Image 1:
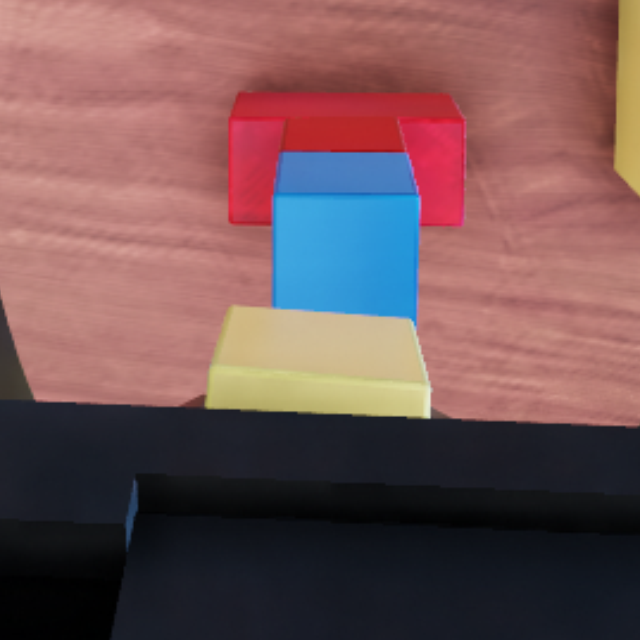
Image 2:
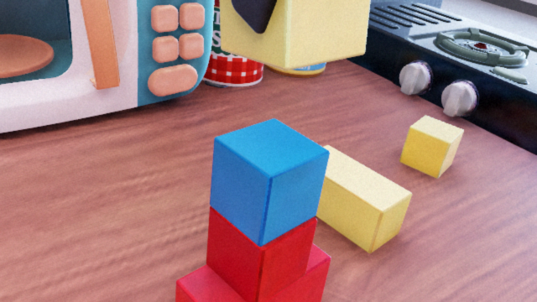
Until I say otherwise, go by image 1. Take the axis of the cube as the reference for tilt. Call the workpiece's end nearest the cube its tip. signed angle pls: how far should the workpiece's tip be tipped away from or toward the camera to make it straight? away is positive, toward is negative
-9°
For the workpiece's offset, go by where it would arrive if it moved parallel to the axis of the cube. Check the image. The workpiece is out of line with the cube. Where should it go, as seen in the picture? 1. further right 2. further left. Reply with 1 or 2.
1
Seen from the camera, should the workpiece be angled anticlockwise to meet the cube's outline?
Yes
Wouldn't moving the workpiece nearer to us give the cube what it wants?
Yes
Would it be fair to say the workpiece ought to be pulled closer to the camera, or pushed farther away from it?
pulled
